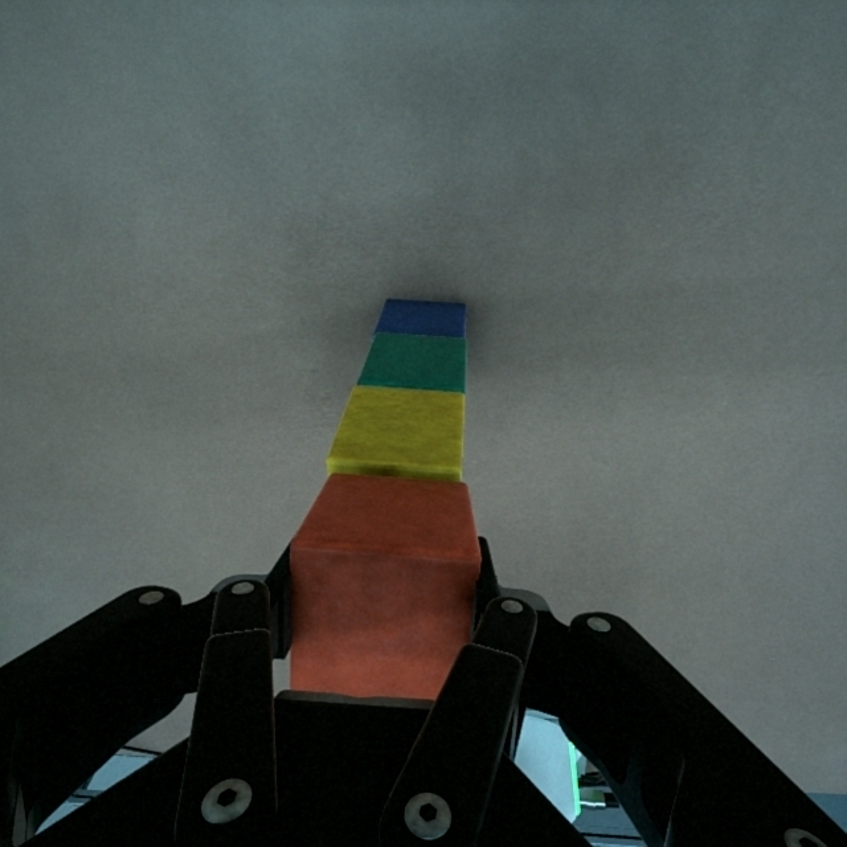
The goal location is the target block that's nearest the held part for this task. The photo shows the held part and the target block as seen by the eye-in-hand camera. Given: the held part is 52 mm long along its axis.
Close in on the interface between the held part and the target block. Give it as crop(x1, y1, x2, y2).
crop(240, 400, 580, 740)
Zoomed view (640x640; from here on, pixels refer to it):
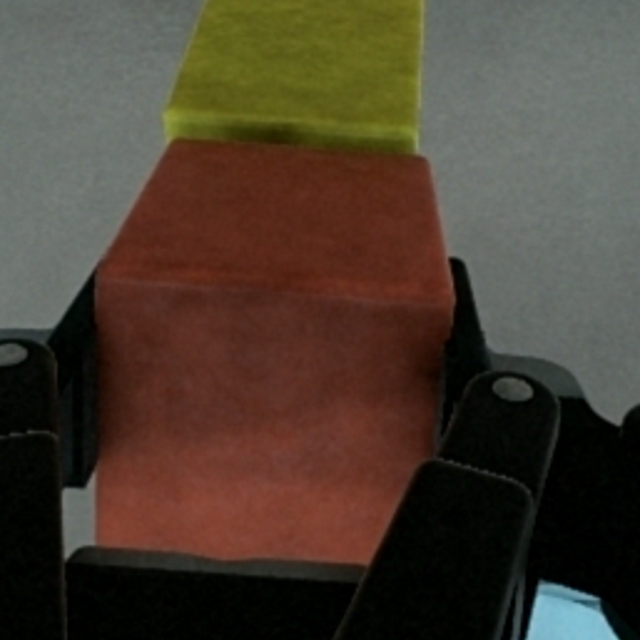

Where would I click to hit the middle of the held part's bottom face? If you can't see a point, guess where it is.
[292, 262]

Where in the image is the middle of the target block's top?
[289, 210]

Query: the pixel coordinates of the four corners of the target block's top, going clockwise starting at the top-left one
[159, 115], [416, 135], [402, 292], [182, 272]

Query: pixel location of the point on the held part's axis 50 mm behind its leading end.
[267, 429]

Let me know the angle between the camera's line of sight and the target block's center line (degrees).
49°

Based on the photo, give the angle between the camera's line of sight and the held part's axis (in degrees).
28°

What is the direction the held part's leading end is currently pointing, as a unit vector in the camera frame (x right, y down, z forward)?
[0.02, -0.25, 0.97]

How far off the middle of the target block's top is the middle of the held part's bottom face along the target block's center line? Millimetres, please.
13 mm

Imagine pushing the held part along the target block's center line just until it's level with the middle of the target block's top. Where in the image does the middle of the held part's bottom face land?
[301, 212]

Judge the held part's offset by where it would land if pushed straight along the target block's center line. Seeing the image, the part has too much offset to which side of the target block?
The right

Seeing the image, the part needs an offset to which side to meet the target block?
The left

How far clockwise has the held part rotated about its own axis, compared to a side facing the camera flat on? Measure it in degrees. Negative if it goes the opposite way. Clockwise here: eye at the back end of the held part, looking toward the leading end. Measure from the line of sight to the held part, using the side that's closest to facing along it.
-5

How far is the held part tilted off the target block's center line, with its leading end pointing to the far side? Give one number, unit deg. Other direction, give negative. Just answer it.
24
